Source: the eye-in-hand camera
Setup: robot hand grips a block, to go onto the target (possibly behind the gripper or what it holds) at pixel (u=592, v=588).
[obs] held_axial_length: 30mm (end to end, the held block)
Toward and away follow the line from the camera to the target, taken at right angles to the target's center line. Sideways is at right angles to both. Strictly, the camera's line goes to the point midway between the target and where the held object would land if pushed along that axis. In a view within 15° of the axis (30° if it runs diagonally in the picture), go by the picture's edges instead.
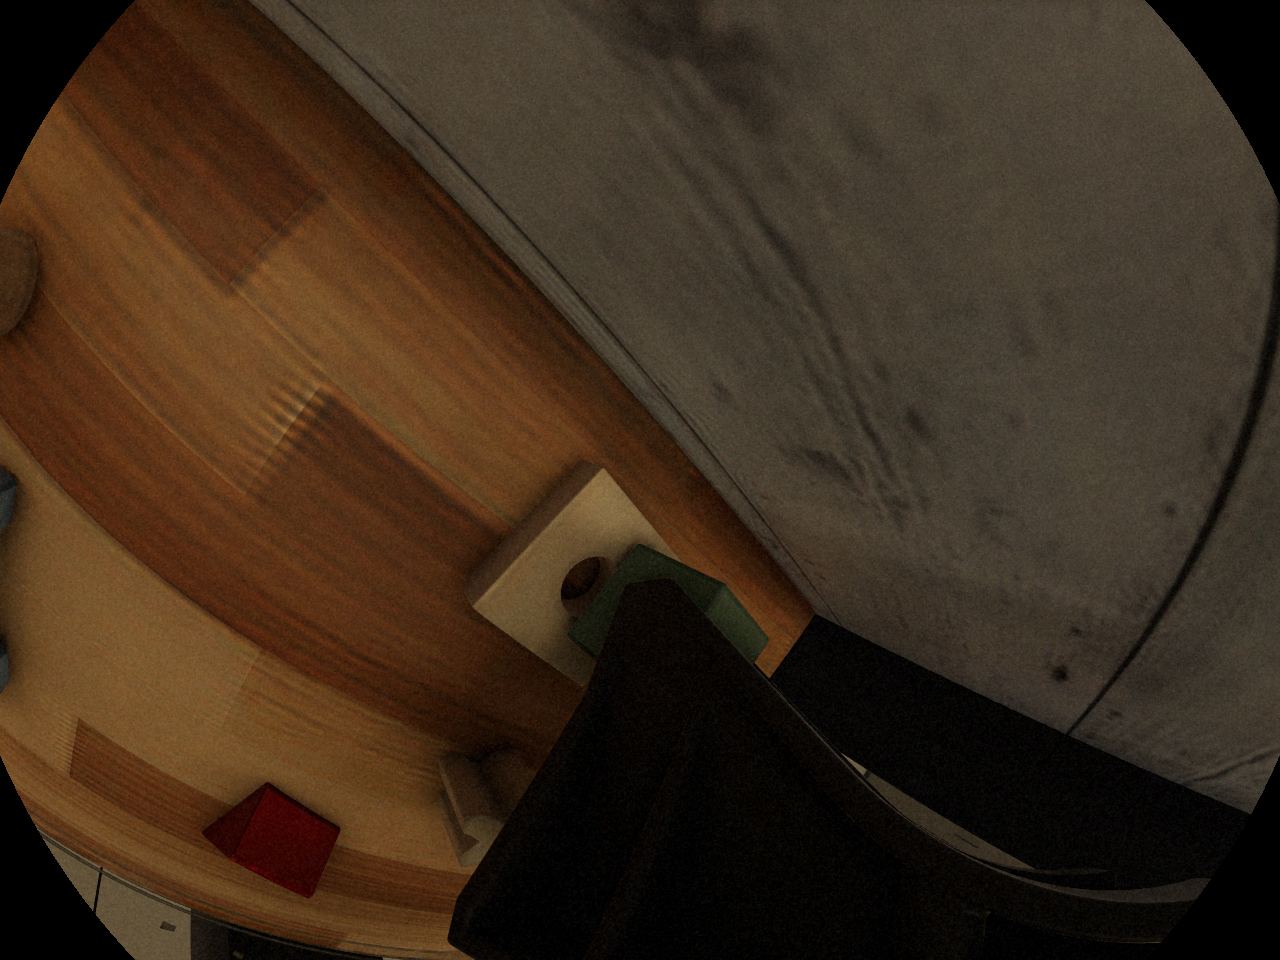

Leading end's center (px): (632, 614)
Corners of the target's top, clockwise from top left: (603, 466), (690, 569), (585, 688), (471, 608)
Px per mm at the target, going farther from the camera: 3.2
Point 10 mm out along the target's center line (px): (613, 605)
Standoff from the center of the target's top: 2 mm
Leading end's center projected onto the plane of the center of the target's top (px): (627, 610)
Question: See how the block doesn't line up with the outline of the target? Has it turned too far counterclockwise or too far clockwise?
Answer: counterclockwise
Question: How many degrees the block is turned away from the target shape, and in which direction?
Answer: 1.5° counterclockwise
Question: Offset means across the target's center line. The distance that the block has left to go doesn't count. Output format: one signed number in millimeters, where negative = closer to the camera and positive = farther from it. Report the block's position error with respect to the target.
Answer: 13
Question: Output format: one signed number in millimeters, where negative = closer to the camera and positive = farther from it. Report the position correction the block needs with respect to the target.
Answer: -13
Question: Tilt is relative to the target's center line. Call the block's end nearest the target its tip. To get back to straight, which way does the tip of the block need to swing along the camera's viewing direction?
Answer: Away from the camera
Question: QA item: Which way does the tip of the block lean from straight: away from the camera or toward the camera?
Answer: The tip leans 3.5° toward the camera.
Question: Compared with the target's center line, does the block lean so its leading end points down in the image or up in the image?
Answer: Down
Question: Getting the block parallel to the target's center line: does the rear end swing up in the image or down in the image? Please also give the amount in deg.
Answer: 3.9° down
